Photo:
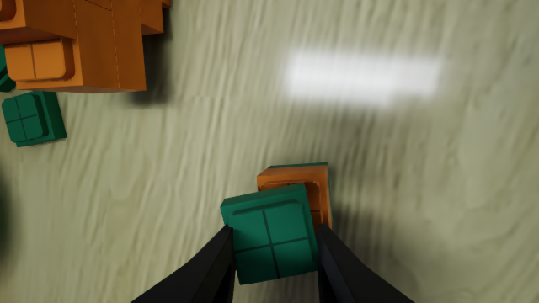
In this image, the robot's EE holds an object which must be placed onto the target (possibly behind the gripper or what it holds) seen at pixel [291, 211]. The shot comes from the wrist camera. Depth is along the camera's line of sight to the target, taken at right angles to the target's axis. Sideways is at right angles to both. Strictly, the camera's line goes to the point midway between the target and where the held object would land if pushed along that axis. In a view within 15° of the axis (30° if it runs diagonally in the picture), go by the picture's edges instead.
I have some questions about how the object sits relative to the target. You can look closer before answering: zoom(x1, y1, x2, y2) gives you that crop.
zoom(200, 120, 380, 300)
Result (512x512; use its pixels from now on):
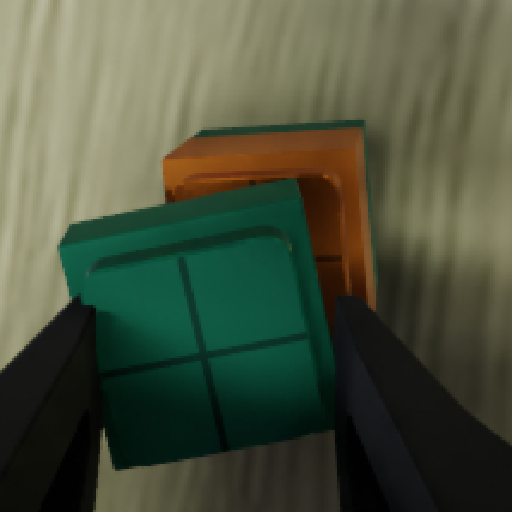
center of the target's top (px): (259,260)
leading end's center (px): (206,308)
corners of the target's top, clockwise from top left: (168,180), (338,172), (353,343), (185,343)
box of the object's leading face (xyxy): [69, 176, 340, 433]
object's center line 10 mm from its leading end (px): (204,340)
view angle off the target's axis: 21°
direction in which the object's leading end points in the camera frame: [0.03, -0.16, 0.99]
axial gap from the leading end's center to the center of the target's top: 17.5 mm
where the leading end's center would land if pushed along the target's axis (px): (231,267)

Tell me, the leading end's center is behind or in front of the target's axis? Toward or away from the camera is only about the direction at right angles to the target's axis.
behind

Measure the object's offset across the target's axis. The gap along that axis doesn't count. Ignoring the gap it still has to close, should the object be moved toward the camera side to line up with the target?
Yes

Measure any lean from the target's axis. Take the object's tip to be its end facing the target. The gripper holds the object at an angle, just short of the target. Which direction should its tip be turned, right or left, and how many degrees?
Right, 11 degrees

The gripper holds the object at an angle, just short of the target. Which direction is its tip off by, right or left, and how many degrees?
Left, 11 degrees

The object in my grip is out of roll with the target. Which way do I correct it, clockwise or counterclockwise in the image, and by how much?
Clockwise, by 6°.

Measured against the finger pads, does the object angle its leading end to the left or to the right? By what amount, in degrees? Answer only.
0°

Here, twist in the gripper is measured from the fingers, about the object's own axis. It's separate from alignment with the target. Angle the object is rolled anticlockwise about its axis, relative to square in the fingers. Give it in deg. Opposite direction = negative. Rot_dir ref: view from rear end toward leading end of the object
12
